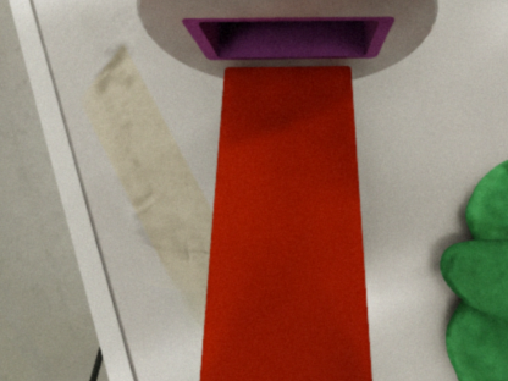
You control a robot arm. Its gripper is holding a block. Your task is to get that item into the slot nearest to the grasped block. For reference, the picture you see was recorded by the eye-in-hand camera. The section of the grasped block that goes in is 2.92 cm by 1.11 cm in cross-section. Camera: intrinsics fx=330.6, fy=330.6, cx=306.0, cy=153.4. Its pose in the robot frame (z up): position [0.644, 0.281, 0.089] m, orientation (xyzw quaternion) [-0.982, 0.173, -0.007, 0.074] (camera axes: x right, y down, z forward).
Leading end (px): (289,77)
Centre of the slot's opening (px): (290,40)
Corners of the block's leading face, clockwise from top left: (223,65), (351,63), (346,88), (234,90)
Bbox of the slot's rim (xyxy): [197, 19, 380, 57]
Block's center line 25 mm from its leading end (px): (288,177)
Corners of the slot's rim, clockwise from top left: (197,21), (380,19), (365,55), (218,57)
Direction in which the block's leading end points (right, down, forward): [-0.01, -0.94, 0.33]
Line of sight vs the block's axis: 58°
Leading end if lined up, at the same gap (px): (290,50)
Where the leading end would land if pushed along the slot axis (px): (289,69)
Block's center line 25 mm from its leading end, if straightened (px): (290,180)
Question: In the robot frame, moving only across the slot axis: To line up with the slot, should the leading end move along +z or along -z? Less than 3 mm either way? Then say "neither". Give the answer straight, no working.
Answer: +z
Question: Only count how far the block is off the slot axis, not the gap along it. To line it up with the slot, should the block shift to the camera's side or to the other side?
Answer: the camera's side
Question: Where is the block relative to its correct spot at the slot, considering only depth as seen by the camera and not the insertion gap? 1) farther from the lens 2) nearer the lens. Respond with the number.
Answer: 1
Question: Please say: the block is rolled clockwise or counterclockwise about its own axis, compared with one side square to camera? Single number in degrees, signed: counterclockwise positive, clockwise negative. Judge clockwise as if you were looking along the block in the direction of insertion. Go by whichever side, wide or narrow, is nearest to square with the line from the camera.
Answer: 3
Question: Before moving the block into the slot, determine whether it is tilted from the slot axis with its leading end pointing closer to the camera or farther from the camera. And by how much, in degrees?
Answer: 11° farther
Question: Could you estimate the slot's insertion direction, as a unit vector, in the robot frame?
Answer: [0.33, 0.95, 0.00]
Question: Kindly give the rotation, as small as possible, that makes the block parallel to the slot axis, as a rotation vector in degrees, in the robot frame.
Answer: [10, -4, 0]
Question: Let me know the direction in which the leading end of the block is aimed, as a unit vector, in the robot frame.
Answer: [0.32, 0.93, -0.19]
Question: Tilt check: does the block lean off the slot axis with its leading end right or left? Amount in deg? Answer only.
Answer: 1° right
